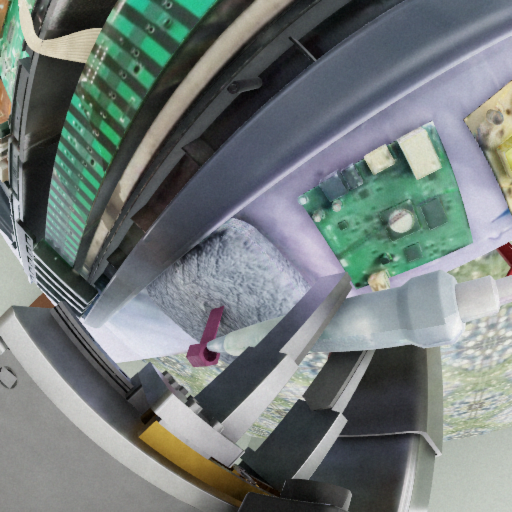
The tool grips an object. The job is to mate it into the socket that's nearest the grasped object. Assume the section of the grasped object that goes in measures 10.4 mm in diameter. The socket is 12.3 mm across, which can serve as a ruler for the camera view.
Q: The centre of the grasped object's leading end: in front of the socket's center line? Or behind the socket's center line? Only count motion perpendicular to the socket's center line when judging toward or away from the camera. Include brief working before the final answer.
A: Leading end at [211, 346], socket at [210, 353]
Gap along the axis ≈ 0.7 mm
Pushed straight in, it lands at [210, 346]
Its miss has a component of 1.9 px away from the viewer
Scale that way ≈ 1.06 px/mm
Offset = 1.9 / 1.06 = 1.8 mm
Answer: behind

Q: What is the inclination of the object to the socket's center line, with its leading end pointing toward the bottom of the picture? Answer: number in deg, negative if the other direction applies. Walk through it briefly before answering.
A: Leading end at [211, 346]
50 mm back along its center line: [248, 343]
If it were straight, that would be at [256, 337]
The difference has a component of 4.4 px toward the bottom of the picture
At about 1.59 px/mm, that's 4.4 / 1.59 = 2.8 mm
Its back end leans asin(2.8 / 50) = 3° that way, so its leading end points toward the top of the picture
Answer: -3

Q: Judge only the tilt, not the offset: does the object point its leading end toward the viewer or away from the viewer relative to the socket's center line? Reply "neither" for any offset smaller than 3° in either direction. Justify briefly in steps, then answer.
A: If it were straight, the object would be seen about 36° from end-on
It's seen about 27° from end-on
Its back end leans 36 - 27 = 9° toward the viewer, so its leading end points away from the viewer
Answer: away
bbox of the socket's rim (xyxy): [203, 345, 216, 361]
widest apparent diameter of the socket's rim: 16 px
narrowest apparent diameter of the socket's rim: 13 px
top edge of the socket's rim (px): [208, 345]
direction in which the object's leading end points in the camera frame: [-0.59, 0.32, 0.74]
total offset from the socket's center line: 6.1 mm
